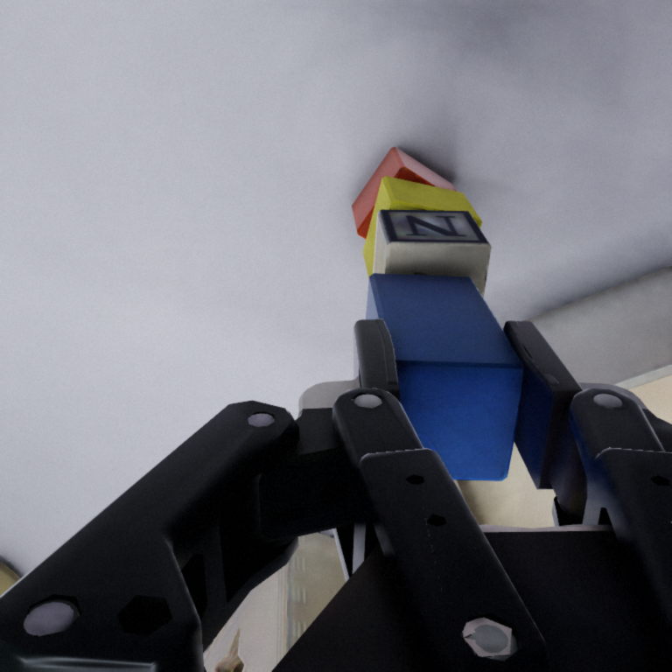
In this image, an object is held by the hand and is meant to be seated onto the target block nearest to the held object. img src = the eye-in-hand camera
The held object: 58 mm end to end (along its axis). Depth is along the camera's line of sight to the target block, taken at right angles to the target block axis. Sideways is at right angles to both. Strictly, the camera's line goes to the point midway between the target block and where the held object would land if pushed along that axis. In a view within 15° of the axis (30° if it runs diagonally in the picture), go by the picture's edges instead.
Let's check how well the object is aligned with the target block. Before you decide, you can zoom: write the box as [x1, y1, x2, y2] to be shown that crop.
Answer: [250, 170, 620, 540]
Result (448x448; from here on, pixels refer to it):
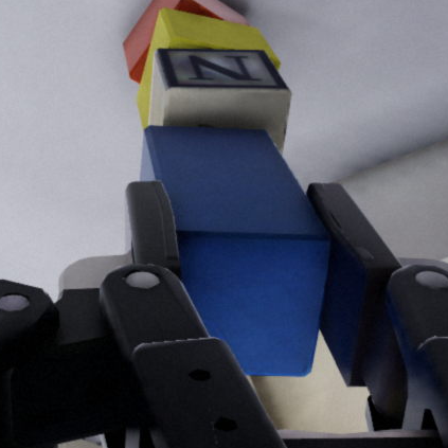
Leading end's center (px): (200, 184)
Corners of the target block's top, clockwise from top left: (166, 86), (293, 89), (276, 202), (157, 201)
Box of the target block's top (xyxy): [157, 86, 293, 202]
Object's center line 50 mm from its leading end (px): (235, 286)
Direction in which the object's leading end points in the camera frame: [-0.03, -0.40, 0.92]
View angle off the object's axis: 23.7°
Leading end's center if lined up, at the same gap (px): (226, 154)
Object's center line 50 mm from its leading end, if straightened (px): (239, 307)
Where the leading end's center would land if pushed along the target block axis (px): (197, 176)
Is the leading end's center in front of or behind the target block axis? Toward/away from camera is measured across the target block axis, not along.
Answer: Behind
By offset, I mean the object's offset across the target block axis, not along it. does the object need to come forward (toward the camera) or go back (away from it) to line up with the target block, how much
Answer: forward, 5.2 mm
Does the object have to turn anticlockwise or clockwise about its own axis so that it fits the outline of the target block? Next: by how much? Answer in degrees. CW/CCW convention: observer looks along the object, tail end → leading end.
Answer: Anticlockwise, 0.6°
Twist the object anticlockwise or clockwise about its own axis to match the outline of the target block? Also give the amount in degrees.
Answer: Anticlockwise, 0.6°
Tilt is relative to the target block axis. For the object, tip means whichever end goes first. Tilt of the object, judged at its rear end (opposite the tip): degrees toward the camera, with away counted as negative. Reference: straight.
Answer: 5.3°
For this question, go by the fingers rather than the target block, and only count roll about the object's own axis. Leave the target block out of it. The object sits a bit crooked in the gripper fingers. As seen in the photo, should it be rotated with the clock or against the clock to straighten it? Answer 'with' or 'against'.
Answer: against
